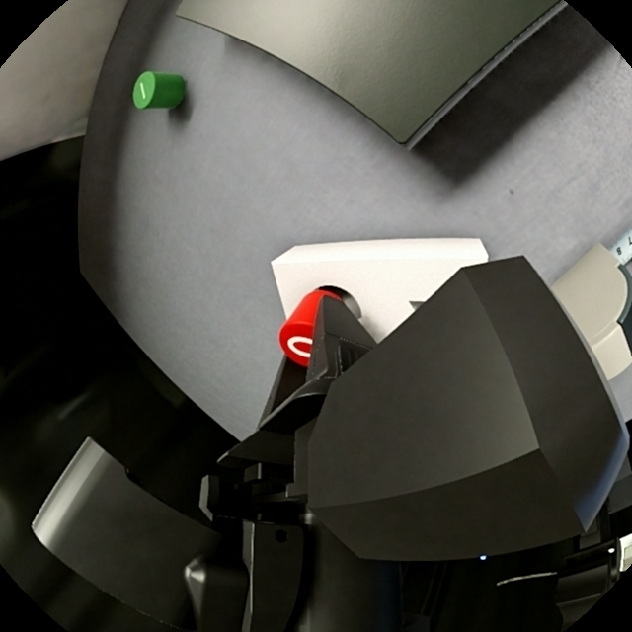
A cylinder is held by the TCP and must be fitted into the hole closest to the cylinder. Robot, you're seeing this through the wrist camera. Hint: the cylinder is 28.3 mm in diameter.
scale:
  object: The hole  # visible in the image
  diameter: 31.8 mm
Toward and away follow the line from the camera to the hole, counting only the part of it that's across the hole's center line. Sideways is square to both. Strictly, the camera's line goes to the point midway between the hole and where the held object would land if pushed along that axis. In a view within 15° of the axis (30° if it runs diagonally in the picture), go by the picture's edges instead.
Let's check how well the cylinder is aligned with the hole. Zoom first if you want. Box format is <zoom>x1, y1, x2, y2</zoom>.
<zoom>280, 240, 410, 370</zoom>
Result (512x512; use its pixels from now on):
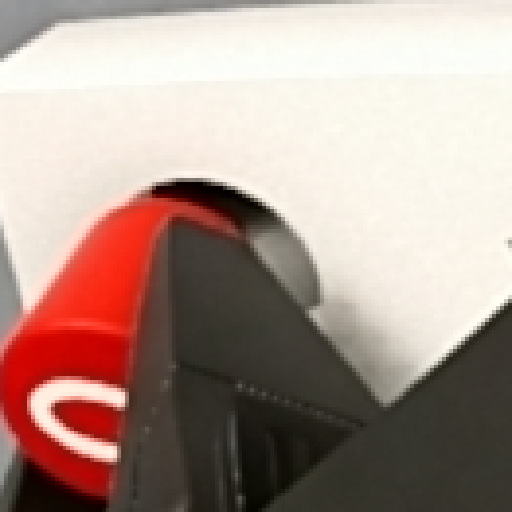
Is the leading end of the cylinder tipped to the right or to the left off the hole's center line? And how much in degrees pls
5 degrees left
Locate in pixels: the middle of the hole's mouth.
(209, 284)
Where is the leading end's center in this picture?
(176, 285)
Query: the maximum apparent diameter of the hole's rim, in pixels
234
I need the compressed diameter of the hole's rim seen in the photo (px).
186
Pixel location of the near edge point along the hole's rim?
(269, 205)
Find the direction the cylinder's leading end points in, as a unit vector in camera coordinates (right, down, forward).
[0.33, -0.57, 0.75]
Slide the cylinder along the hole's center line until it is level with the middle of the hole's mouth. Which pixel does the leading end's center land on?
(182, 277)
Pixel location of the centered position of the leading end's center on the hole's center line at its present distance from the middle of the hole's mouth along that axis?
(203, 292)
